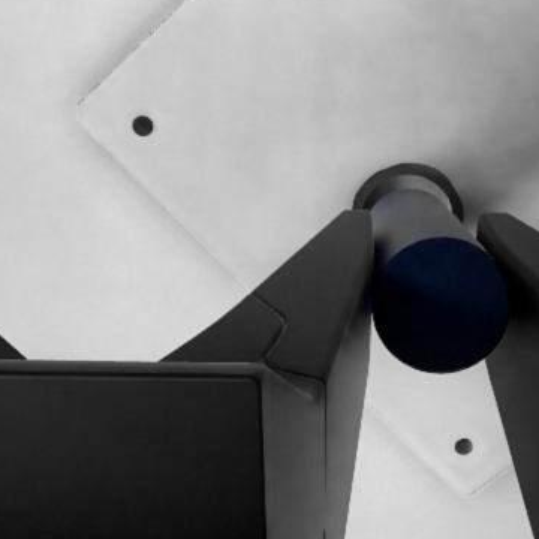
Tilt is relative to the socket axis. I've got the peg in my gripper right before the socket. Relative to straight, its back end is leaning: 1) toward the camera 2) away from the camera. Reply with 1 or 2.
1
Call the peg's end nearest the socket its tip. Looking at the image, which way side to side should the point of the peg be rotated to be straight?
Right
